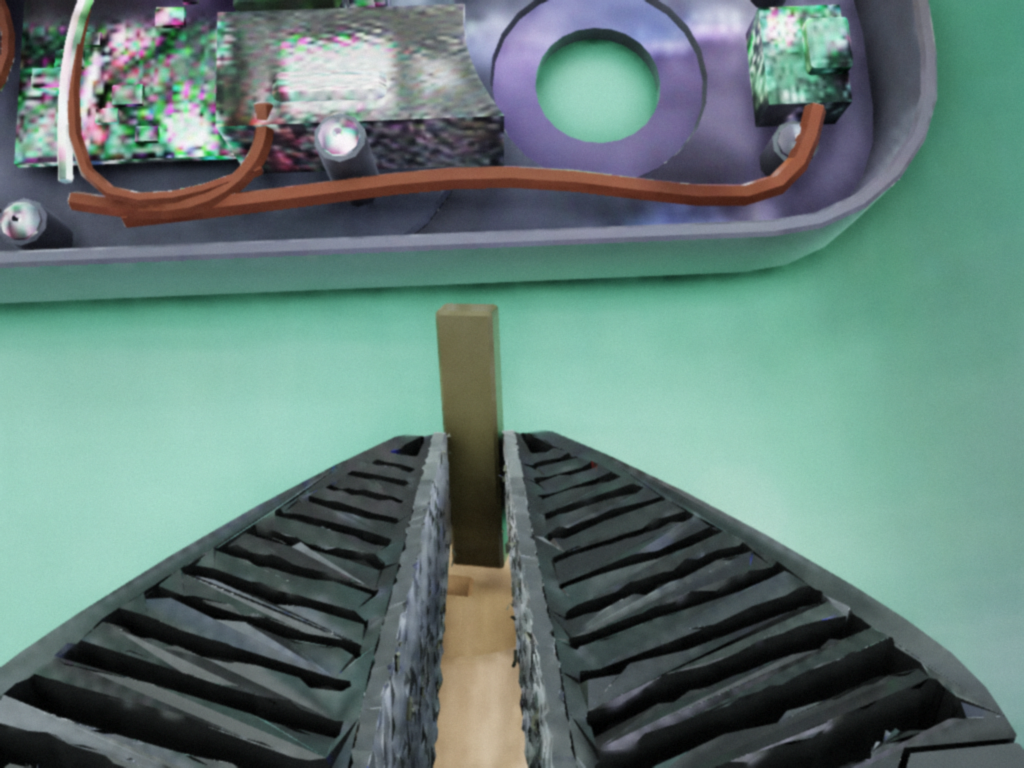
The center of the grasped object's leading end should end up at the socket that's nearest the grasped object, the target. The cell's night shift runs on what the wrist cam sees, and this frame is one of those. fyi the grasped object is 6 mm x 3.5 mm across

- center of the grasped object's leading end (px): (481, 560)
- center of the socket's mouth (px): (443, 583)
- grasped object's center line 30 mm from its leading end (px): (466, 307)
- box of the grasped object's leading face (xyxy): [451, 550, 510, 571]
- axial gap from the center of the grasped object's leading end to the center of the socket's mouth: 3.1 mm
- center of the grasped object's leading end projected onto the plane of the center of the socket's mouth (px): (478, 583)
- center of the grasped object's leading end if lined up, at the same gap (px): (445, 560)

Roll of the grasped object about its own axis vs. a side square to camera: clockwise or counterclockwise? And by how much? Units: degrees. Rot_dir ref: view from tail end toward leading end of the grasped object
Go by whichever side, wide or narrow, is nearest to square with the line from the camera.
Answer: clockwise, 16°

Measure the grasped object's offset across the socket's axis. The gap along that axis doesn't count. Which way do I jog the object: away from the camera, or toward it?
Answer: toward

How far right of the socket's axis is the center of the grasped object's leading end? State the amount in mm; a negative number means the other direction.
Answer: 4.0

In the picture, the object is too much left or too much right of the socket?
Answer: Too much right

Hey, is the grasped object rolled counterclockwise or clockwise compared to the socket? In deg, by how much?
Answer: clockwise, 11°

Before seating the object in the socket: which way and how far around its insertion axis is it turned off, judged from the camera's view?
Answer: clockwise 11°

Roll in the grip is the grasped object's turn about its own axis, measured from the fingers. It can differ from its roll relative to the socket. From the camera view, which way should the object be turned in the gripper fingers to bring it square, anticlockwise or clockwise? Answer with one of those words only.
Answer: anticlockwise

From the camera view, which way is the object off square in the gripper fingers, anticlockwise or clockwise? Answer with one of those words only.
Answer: clockwise

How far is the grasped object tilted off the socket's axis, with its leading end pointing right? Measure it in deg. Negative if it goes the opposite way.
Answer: 9

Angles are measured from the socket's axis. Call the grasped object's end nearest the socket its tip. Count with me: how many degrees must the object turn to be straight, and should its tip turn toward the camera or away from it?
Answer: 2 degrees, toward the camera.

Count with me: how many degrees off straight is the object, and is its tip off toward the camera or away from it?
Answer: 2 degrees, away from the camera.
